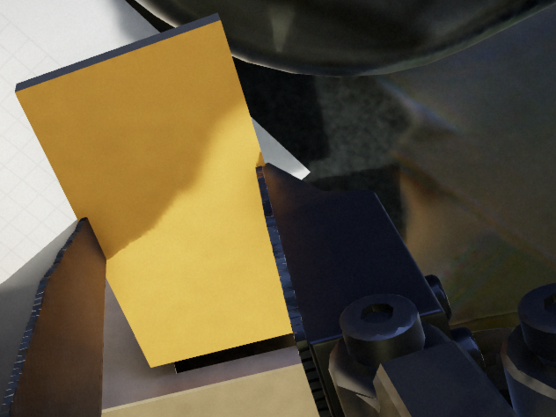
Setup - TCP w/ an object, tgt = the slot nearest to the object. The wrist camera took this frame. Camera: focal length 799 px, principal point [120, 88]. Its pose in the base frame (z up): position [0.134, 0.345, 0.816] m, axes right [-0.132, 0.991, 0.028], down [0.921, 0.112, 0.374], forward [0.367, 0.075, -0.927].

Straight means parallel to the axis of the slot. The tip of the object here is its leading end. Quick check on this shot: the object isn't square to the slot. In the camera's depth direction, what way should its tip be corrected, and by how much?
Toward the camera, 4°
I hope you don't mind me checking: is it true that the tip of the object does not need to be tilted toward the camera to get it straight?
No
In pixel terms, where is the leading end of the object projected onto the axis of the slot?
[254, 331]
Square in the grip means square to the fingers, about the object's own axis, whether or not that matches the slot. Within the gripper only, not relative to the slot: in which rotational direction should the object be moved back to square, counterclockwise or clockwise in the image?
Clockwise
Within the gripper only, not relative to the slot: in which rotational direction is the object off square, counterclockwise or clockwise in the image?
Counterclockwise
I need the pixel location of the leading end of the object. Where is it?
[232, 344]
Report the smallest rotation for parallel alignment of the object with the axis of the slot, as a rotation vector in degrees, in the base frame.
[1, -4, -7]
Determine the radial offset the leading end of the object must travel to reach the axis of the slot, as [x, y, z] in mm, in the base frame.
[-1.6, 4.3, -2.3]
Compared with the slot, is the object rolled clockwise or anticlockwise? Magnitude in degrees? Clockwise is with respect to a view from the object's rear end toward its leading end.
clockwise, 4°
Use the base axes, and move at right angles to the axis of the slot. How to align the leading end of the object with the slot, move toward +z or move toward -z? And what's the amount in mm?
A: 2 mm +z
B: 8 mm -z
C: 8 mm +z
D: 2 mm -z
D
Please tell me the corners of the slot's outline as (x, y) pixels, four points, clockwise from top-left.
[173, 360], [337, 321], [344, 334], [176, 373]
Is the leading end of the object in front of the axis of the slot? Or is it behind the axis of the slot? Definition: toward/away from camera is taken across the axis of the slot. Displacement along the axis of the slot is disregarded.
in front
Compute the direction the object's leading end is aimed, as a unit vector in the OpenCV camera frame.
[0.33, 0.84, 0.43]
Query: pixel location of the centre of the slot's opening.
[257, 347]
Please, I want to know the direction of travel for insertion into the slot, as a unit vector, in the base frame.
[0.94, 0.35, 0.00]
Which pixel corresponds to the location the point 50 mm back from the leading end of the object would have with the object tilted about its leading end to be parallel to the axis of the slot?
[179, 96]
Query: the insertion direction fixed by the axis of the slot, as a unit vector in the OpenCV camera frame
[0.22, 0.90, 0.37]
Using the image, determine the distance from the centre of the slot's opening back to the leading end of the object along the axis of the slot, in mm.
4 mm
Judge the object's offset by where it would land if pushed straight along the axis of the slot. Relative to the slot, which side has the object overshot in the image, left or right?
Left
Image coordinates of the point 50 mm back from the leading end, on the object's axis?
[143, 116]
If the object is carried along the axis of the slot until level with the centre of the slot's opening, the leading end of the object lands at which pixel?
[235, 360]
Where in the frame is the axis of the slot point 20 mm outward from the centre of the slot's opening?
[240, 258]
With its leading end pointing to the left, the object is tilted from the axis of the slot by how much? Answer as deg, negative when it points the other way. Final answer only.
-7
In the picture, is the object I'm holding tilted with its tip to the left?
No
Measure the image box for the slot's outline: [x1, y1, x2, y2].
[173, 321, 344, 373]
